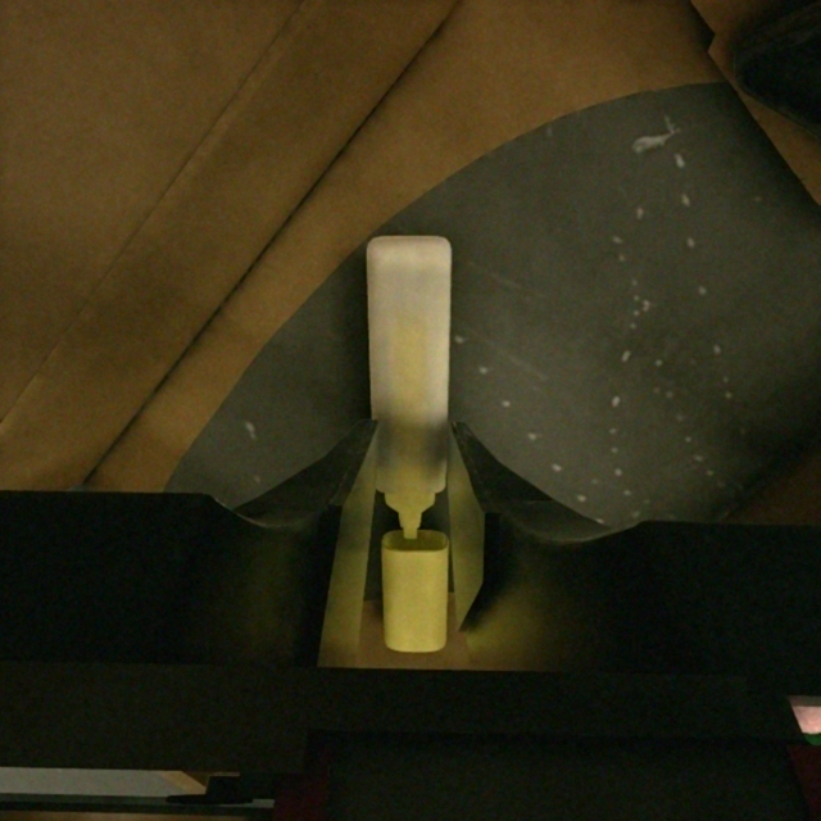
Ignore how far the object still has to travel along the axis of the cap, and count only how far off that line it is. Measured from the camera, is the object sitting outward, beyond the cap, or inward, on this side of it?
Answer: Inward
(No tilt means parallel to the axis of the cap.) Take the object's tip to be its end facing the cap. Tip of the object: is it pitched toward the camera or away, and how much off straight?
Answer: Away, 9°
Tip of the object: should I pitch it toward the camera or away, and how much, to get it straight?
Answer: Toward, 9°
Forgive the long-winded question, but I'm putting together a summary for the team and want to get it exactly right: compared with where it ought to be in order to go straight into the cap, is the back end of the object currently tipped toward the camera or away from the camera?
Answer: Toward
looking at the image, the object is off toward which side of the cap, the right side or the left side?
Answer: the left side
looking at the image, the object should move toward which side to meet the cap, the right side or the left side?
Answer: the right side
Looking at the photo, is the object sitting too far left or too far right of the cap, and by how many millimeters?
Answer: Too far left, 2 mm
